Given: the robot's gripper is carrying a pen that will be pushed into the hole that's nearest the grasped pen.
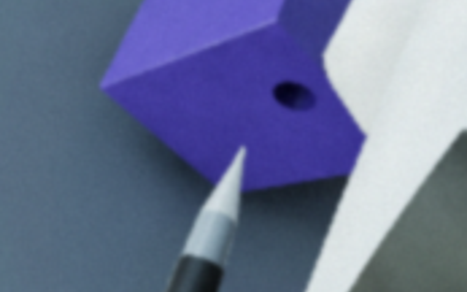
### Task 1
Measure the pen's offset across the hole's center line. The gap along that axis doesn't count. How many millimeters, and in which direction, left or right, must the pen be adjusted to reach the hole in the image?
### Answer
5.7 mm, right

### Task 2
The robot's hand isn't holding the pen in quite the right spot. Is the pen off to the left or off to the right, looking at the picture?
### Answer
It's off to the left.

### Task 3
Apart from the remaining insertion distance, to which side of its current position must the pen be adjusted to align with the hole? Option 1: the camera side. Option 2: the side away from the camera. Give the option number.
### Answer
2
